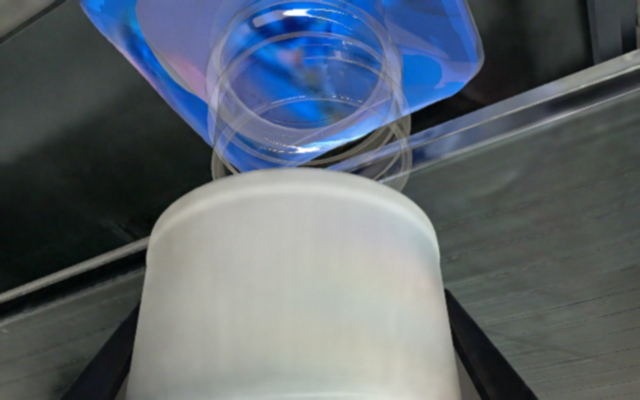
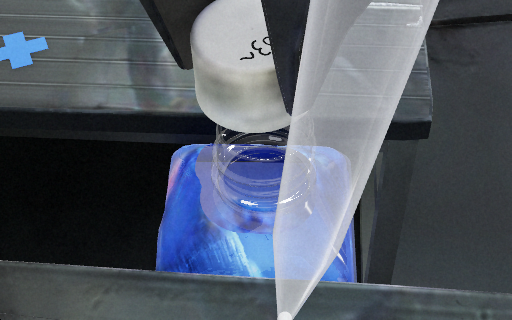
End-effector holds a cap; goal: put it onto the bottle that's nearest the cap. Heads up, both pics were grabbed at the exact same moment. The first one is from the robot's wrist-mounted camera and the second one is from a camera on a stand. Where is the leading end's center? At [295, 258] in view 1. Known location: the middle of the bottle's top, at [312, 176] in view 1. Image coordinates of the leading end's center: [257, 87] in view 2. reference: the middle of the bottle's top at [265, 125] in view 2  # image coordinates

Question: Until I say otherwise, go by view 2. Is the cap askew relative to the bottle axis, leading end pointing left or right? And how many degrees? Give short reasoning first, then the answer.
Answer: Leading end at [257, 87]
20 mm back along its center line: [253, 42]
If it were straight, that would be at [256, 39]
The difference has a component of 2.7 px left
At about 3.21 px/mm, that's 2.7 / 3.21 = 0.8 mm
Its tail end leans asin(0.8 / 20) = 2° that way, so its leading end points right
So: Right, 2°
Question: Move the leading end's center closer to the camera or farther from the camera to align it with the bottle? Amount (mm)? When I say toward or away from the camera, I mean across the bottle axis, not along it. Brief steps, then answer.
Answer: View 2: leading end at [257, 87], bottle at [265, 125]
View 1: leading end at [295, 258], bottle at [312, 176]
Let g be the gap along the axis, d the offset away from view 2's camera, and s the offset to the right in view 2
s ≈ -2.6 mm
In view 2 it looks 12.7 mm out along the axis: 0.71 g + 0.71 d = 12.7
In view 1 it looks 11.9 mm out along the axis: 0.71 g - 0.61 d - 0.37 s = 11.9
Solving: g = 16.6 mm, d = 1.3 mm
So: Closer, 1.3 mm
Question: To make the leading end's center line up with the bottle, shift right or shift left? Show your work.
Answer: Leading end at [257, 87], bottle at [265, 125]
Gap along the axis ≈ 16.6 mm
Pushed straight on, it lands at [257, 123]
Its miss has a component of 7.5 px left
Scale that way ≈ 2.89 px/mm
Offset = 7.5 / 2.89 = 2.6 mm
So: Right
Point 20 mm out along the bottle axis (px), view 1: [315, 276]
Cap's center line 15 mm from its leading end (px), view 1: [295, 360]
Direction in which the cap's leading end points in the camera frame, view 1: [-0.03, -0.79, 0.61]
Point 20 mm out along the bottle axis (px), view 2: [264, 82]
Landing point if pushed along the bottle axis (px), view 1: [294, 177]
